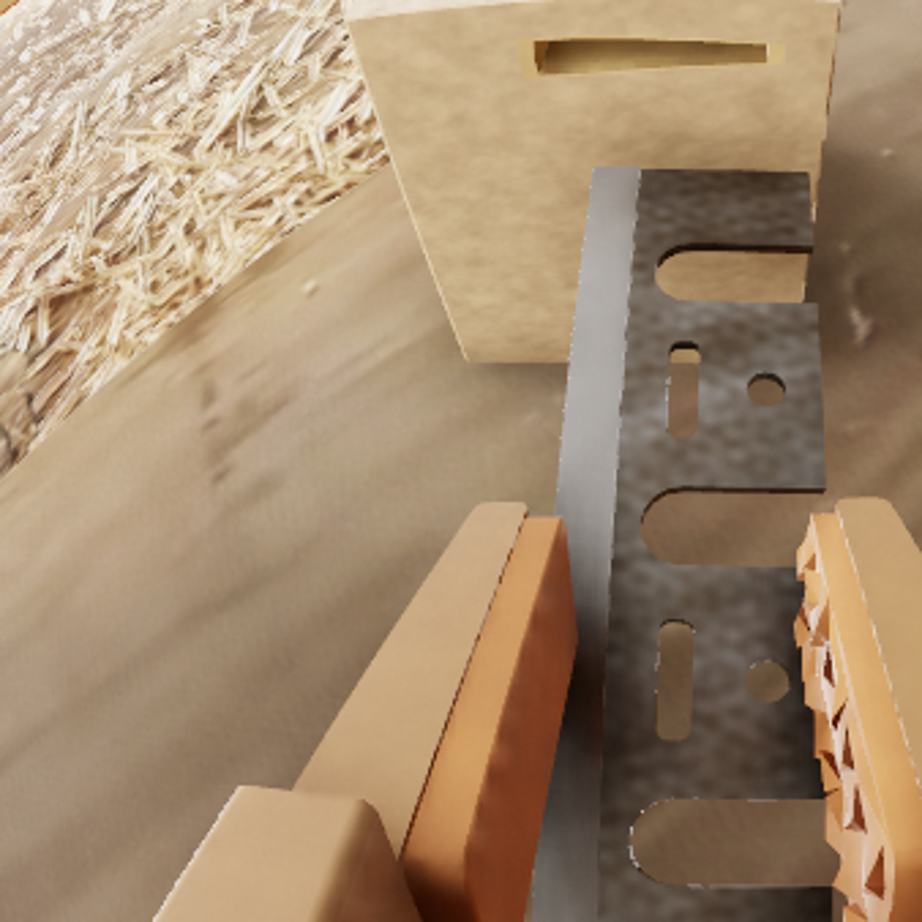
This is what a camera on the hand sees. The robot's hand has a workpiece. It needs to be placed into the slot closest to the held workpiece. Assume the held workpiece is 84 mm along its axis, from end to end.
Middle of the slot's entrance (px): (649, 54)
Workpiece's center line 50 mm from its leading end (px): (686, 613)

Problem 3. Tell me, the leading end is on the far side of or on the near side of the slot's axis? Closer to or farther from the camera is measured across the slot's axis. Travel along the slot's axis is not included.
Far side

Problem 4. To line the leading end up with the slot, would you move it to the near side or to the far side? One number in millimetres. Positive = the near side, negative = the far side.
9.3
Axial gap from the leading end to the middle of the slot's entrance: 10.0 mm
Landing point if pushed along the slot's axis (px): (702, 121)
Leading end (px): (700, 173)

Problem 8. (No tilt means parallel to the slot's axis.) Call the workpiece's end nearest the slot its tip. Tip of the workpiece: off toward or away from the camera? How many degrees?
Toward, 5.8°
